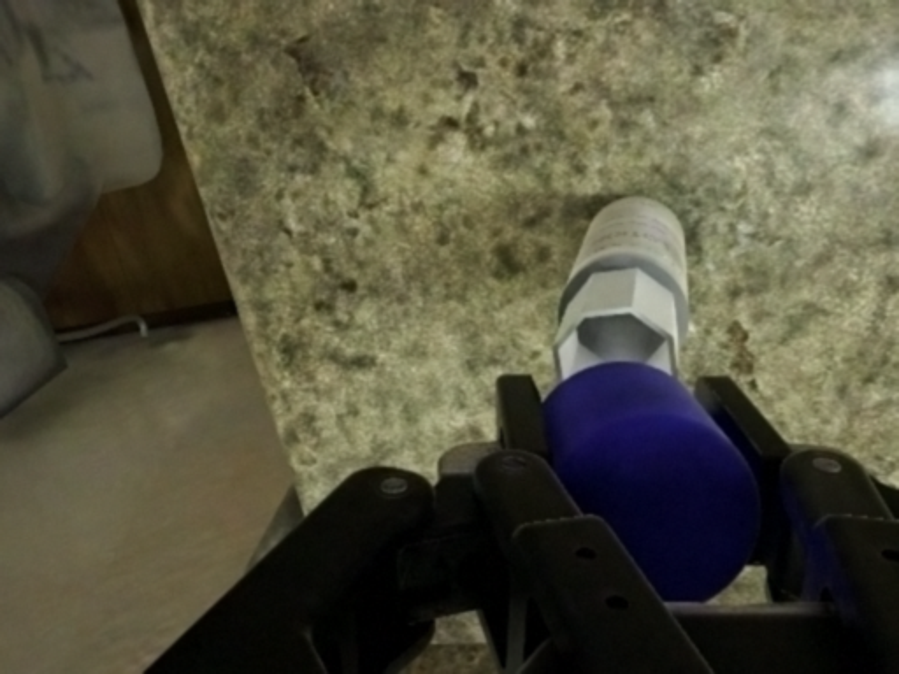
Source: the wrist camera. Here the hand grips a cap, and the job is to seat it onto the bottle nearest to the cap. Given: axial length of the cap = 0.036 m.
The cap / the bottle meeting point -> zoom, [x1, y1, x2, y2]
[330, 214, 790, 674]
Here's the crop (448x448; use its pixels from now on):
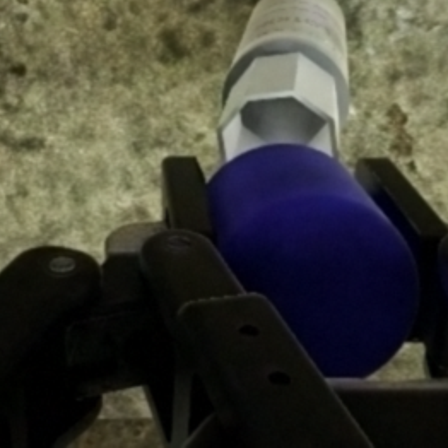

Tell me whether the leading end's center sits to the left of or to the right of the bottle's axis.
right

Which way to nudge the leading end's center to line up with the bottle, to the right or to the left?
left

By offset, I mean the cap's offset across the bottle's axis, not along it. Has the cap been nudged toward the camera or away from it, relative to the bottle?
Away from it

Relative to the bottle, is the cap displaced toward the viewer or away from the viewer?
Away from the viewer

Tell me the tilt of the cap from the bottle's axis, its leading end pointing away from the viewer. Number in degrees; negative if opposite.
7

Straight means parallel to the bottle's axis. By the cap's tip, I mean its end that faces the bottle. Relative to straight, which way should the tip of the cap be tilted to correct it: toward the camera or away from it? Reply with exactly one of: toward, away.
toward

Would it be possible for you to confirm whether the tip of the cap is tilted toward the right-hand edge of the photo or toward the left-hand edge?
It is tilted toward the left-hand edge.
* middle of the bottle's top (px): (276, 147)
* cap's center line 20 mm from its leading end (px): (300, 269)
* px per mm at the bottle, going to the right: 4.2
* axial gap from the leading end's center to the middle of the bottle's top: 33 mm
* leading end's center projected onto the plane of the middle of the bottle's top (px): (287, 162)
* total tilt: 15°
